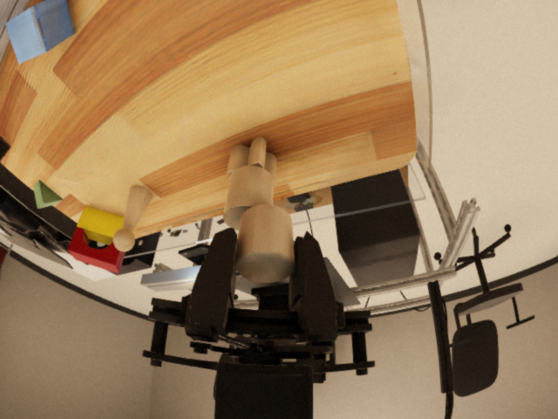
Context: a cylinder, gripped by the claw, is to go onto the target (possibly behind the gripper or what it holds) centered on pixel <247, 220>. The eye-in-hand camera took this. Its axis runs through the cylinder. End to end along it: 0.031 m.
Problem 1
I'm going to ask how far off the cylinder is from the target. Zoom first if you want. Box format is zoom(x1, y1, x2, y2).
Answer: zoom(190, 160, 330, 300)
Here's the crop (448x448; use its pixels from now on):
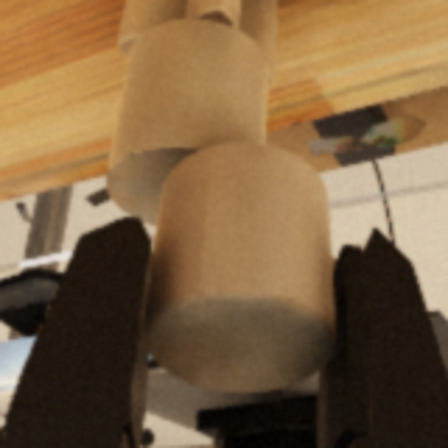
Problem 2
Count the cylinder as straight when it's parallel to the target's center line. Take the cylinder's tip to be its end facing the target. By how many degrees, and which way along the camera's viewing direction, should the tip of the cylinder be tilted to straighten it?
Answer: 11° toward the camera
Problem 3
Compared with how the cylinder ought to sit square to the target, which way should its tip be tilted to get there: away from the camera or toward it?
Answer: Toward it
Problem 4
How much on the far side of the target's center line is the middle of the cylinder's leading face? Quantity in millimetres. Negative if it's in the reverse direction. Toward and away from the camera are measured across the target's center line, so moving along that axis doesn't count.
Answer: -5.3
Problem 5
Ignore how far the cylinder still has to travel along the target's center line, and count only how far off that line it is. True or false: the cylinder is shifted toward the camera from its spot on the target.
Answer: True
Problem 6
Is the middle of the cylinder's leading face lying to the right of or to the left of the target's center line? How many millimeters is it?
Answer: right, 10.8 mm
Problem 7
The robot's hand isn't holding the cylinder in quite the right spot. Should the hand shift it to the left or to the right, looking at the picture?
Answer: It should shift it to the left.
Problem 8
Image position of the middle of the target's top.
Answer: (184, 193)
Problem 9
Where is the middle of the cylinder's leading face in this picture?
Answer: (245, 199)
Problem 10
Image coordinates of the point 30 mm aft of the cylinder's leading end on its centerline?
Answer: (238, 345)
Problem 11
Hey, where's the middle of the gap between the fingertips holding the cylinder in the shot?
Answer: (243, 257)
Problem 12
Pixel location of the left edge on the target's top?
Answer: (105, 186)
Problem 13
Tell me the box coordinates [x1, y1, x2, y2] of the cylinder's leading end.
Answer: [162, 138, 328, 251]
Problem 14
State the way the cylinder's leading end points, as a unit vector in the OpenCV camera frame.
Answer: [0.00, -0.70, 0.72]
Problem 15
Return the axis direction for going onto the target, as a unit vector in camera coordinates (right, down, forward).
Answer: [0.02, -0.82, 0.58]
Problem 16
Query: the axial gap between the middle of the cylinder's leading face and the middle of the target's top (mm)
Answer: 3.6 mm
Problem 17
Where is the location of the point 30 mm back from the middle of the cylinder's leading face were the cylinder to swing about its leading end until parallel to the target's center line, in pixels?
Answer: (236, 362)
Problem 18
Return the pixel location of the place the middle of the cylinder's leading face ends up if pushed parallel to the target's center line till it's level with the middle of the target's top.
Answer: (246, 182)
